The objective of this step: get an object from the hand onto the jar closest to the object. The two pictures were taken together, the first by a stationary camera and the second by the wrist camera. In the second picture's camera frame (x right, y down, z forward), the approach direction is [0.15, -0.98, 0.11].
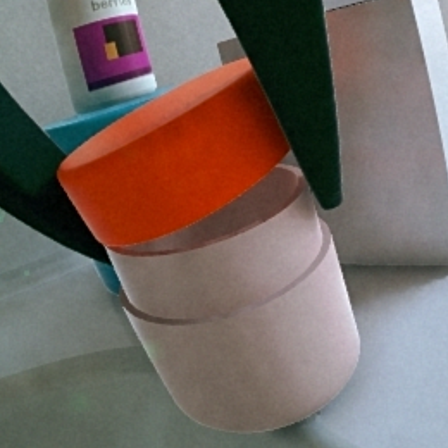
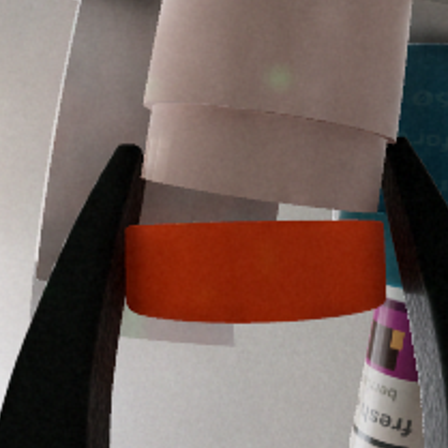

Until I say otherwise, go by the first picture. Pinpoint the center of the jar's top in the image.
(202, 203)

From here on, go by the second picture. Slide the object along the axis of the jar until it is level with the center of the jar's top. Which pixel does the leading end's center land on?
(259, 195)

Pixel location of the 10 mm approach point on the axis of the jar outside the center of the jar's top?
(252, 241)

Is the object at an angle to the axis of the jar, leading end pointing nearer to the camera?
No

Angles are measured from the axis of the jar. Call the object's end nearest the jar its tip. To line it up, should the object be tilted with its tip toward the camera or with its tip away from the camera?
Tilt it 7° with its tip toward the camera.

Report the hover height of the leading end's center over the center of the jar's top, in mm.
7.0

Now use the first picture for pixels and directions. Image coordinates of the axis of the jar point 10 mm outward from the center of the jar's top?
(189, 163)

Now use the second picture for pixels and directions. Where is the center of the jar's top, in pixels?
(259, 195)

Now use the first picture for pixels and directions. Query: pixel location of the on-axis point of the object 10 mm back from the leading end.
(173, 137)

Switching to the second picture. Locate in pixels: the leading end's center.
(254, 227)

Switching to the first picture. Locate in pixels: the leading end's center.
(194, 174)

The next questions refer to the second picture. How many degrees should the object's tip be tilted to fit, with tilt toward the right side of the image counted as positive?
10°

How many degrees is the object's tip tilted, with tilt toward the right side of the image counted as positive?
-10°

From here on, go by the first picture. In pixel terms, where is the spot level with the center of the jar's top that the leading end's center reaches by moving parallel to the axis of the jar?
(203, 201)

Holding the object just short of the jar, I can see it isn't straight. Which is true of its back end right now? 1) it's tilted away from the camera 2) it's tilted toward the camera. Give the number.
2

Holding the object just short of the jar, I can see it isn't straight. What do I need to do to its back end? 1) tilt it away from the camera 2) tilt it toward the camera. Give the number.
1
